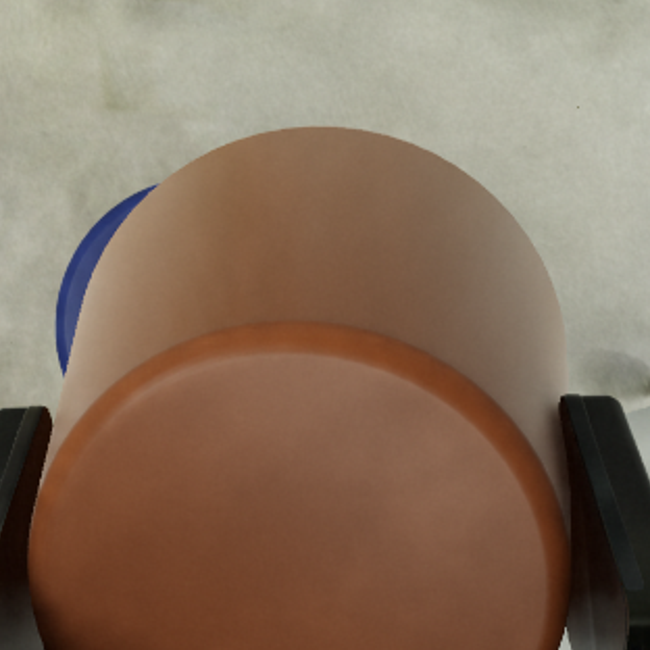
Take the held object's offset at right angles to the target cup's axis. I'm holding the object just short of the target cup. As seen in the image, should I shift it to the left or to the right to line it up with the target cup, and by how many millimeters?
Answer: To the left, 21.2 mm

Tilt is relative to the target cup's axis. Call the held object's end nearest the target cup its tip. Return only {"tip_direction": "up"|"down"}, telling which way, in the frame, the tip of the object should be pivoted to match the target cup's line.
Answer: {"tip_direction": "down"}

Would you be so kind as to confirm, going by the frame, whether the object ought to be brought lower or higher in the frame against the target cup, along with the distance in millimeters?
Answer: Higher, 9.2 mm

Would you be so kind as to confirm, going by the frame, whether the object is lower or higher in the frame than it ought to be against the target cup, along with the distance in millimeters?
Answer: Lower, 9.2 mm
